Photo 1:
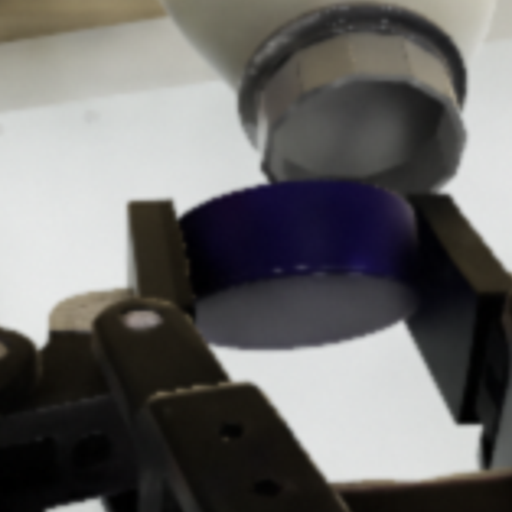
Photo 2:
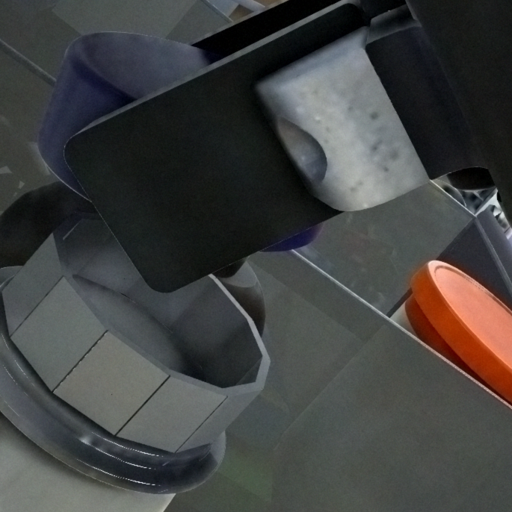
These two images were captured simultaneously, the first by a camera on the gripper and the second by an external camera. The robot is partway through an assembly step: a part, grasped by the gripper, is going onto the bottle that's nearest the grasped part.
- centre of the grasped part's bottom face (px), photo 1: x=290, y=232
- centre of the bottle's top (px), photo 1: x=365, y=154
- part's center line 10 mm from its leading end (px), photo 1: x=296, y=291
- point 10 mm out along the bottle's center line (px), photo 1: x=373, y=197
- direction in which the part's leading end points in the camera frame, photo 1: [-0.03, -0.87, 0.48]
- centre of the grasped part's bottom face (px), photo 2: x=187, y=180
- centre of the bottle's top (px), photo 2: x=169, y=300
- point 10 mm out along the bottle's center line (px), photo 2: x=216, y=246
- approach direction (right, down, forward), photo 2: [-0.68, 0.72, 0.17]
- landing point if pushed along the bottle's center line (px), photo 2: x=141, y=233
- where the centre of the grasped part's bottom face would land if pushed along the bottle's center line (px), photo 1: x=285, y=186
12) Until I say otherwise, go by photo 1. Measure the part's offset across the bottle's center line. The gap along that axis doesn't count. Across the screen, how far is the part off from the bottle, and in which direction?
14.0 mm to the left
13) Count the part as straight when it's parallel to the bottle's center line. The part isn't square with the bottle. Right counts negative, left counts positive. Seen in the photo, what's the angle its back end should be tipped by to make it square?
-1.7°
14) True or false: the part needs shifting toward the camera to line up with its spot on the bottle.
True
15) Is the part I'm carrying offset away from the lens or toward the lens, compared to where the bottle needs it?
It's offset away from the lens.
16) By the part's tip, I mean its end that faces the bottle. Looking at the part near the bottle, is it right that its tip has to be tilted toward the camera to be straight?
No
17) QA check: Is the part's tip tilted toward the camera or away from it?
The tip is tilted 19.7° toward the camera.
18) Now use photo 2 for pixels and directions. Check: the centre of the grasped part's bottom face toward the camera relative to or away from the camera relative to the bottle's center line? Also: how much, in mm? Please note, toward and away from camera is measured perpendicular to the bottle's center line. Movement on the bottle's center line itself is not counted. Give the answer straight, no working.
away, 11.8 mm
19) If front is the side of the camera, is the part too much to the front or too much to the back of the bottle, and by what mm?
Too much to the back, 11.8 mm.
